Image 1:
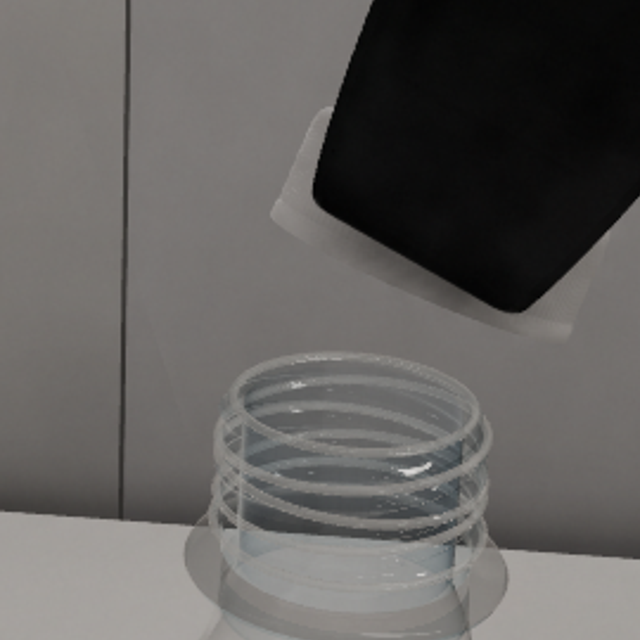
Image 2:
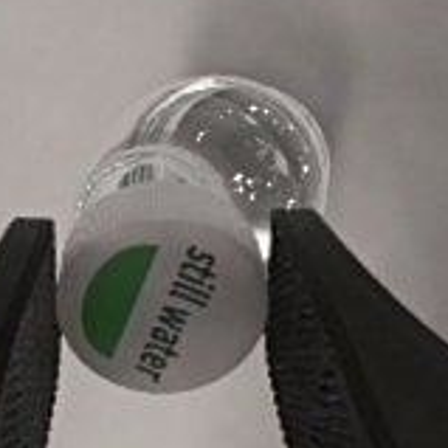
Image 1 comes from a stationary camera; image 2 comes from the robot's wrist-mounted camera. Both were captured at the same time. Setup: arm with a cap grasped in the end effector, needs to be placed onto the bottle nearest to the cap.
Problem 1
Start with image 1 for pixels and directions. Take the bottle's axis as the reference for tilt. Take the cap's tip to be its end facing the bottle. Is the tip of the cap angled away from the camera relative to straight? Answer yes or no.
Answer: no
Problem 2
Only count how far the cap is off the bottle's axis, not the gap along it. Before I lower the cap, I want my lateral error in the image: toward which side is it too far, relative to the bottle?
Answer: The right.
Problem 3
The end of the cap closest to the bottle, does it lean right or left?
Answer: It leans left.
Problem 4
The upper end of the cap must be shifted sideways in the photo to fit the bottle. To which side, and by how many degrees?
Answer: Left, 19°
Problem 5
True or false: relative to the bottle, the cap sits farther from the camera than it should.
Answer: True
